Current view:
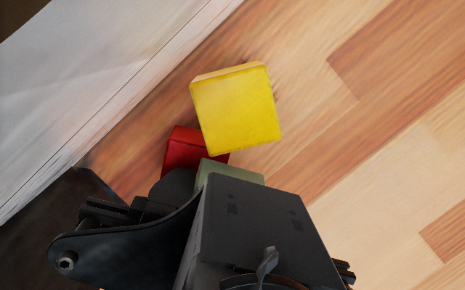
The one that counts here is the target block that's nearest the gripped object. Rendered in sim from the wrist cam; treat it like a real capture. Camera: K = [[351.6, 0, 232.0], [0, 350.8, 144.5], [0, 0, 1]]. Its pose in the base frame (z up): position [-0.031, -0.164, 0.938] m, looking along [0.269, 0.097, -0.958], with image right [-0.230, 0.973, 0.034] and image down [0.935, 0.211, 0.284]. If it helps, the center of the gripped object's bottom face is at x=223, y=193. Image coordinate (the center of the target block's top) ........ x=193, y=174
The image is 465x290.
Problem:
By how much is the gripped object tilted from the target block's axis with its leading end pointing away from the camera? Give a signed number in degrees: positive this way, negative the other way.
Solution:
-4.7

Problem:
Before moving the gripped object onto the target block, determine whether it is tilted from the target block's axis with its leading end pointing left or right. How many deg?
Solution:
1.1° right

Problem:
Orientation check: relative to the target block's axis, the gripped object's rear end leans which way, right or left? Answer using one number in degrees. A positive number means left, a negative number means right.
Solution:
1.1

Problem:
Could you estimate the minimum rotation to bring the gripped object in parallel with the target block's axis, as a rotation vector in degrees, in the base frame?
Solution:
[0, -5, 0]

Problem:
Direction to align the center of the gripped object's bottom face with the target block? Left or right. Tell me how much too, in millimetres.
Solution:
15.1 mm left

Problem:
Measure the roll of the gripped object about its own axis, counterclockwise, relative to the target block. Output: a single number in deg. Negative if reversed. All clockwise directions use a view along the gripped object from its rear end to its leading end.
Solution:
-3.9

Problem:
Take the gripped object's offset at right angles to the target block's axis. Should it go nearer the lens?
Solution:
Yes

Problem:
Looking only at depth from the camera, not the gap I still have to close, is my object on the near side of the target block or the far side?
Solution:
It's on the far side.

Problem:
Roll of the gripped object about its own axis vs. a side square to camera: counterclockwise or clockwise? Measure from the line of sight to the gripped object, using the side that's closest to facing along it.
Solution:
clockwise

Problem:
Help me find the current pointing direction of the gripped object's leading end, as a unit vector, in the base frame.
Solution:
[-0.08, 0.01, -1.00]

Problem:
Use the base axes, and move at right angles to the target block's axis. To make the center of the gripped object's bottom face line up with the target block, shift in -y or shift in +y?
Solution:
-y
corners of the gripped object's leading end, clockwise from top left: x=201, y=156, x=264, y=174, x=244, y=226, x=185, y=211
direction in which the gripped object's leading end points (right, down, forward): [-0.01, -0.36, 0.93]
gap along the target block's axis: 8.2 mm
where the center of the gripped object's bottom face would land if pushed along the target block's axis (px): x=223, y=185
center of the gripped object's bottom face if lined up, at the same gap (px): x=191, y=180
